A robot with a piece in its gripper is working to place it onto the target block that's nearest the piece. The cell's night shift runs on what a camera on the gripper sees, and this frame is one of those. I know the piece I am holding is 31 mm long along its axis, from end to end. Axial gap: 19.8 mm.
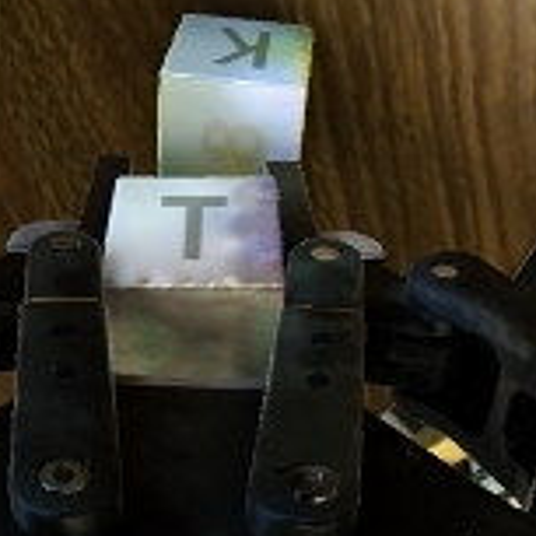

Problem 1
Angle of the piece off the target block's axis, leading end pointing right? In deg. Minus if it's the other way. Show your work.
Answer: Leading end at [197, 236]
30 mm back along its center line: [191, 347]
If it were straight, that would be at [166, 349]
The difference has a component of 24.0 px right
At about 6.05 px/mm, that's 24.0 / 6.05 = 4.0 mm
Its back end leans asin(4.0 / 30) = 8° that way, so its leading end points left
Final answer: -8
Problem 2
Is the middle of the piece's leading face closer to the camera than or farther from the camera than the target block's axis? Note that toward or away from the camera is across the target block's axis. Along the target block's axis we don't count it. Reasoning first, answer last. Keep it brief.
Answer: Leading end at [197, 236], target block at [228, 142]
Gap along the axis ≈ 19.8 mm
Pushed straight on, it lands at [213, 176]
Its miss has a component of 37.4 px farther from the camera
Scale that way ≈ 3.84 px/mm
Offset = 37.4 / 3.84 = 9.7 mm
Final answer: Farther
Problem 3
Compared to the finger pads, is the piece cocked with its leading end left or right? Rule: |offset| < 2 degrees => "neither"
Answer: neither
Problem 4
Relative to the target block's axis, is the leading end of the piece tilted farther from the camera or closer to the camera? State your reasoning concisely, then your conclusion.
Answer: If it were straight, the piece would be seen about 42° from end-on
It's seen about 39° from end-on
Its back end leans 42 - 39 = 3° closer to the camera, so its leading end points farther from the camera
Final answer: Farther
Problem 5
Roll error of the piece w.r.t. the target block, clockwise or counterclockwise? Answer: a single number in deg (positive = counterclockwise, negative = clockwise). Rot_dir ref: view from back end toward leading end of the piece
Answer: 3
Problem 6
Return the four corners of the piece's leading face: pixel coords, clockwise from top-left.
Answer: [115, 173], [276, 174], [271, 292], [125, 291]
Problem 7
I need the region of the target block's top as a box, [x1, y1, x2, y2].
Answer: [157, 72, 307, 205]
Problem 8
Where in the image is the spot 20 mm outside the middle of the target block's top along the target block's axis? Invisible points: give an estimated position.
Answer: [213, 201]
